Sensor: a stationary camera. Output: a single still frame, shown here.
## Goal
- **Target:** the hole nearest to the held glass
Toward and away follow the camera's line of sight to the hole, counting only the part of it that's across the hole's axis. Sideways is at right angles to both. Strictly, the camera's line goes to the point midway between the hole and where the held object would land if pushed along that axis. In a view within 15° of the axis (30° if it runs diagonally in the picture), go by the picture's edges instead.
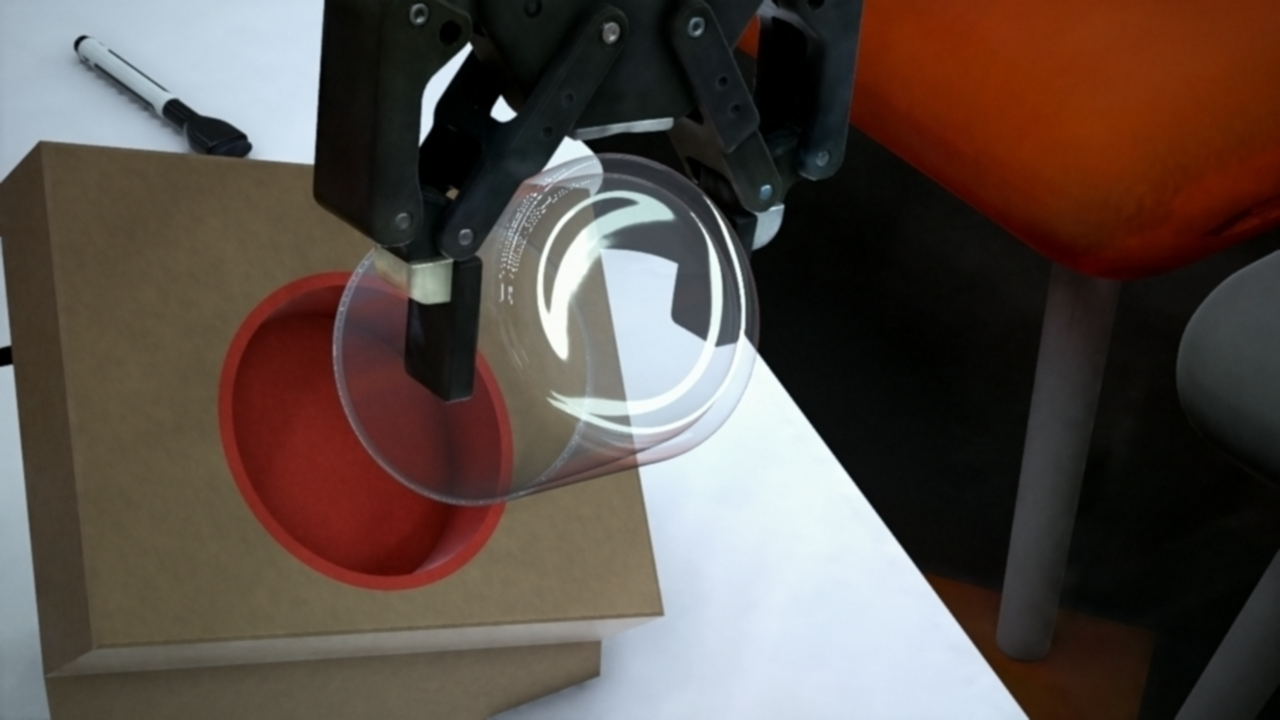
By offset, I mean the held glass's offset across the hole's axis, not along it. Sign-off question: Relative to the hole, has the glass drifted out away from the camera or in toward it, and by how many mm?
Out away from the camera, 31.7 mm
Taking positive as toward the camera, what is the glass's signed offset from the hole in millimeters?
-31.7 mm
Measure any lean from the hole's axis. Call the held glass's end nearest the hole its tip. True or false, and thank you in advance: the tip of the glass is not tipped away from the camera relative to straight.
False
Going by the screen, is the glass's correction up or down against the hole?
The correction is down on the screen.
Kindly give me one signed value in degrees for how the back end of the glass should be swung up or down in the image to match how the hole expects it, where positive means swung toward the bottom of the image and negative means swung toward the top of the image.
-6.7°
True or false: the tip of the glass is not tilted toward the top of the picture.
False
